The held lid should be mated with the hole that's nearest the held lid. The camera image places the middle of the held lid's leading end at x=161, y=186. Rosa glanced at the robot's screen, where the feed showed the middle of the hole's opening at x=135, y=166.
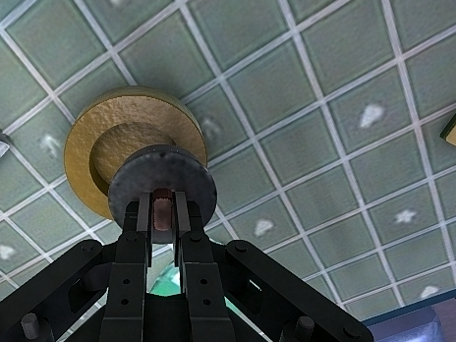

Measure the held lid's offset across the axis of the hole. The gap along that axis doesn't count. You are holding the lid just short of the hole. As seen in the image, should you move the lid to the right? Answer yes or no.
No
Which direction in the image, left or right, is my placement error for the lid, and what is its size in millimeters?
Right, 16.8 mm
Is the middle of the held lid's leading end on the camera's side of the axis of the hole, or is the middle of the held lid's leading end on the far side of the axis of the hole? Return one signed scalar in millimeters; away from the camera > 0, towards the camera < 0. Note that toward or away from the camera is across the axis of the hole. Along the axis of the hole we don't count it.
-0.7
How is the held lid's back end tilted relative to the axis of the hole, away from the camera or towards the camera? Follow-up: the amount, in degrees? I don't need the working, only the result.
0 degrees
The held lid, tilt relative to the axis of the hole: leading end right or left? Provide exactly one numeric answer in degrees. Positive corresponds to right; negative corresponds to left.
0
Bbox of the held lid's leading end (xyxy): [115, 143, 207, 224]
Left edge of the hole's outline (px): x=89, y=166
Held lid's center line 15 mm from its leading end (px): x=162, y=200
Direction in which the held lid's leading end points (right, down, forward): [0.02, -0.54, 0.84]
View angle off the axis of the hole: 27 degrees
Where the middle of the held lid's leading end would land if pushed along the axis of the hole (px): x=160, y=166
